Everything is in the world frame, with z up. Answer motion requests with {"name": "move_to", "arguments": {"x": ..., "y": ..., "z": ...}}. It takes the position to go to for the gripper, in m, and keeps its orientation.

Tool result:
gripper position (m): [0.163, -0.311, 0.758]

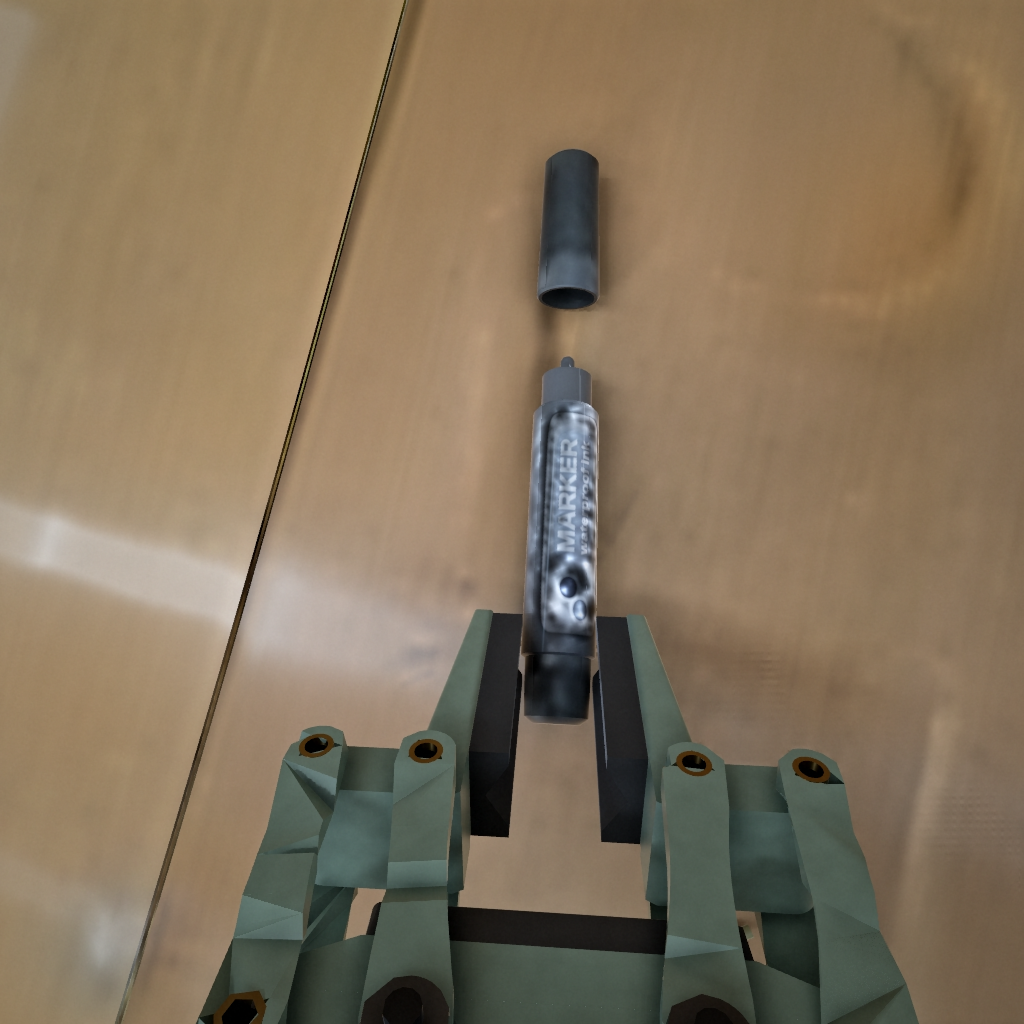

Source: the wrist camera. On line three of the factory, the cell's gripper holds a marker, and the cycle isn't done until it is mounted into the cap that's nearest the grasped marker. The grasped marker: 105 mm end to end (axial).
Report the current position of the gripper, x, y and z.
[0.163, -0.311, 0.758]
